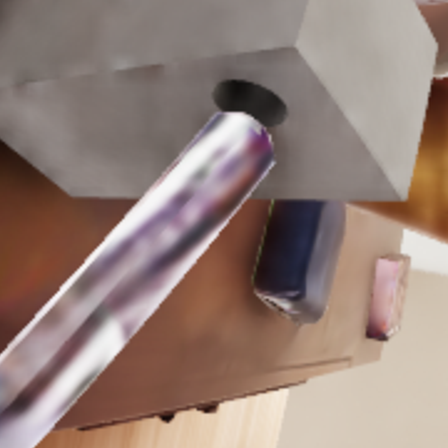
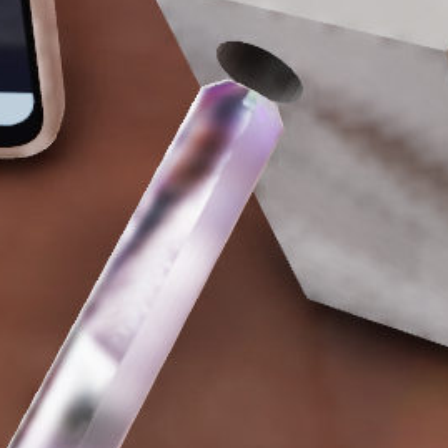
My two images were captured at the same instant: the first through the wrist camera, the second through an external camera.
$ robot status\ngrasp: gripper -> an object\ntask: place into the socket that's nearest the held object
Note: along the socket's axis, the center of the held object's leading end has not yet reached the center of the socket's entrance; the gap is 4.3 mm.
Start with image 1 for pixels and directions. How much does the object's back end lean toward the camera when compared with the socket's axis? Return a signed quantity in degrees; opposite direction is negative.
-6
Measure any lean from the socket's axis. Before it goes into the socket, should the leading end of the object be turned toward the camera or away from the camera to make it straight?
away
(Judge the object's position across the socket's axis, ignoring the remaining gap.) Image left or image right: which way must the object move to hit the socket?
Image left
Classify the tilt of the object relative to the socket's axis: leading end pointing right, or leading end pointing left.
Right
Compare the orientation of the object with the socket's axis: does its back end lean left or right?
Left
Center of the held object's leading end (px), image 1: x=252, y=128
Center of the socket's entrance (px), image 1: x=249, y=104
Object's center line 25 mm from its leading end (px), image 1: x=159, y=240
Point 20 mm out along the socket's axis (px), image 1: x=214, y=206
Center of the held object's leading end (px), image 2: x=251, y=92
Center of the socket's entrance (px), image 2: x=259, y=72
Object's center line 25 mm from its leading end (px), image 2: x=167, y=250
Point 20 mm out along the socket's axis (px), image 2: x=192, y=184
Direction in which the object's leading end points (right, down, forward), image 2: [0.47, -0.88, 0.03]
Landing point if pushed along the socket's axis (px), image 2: x=265, y=69
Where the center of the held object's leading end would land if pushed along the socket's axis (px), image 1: x=259, y=108
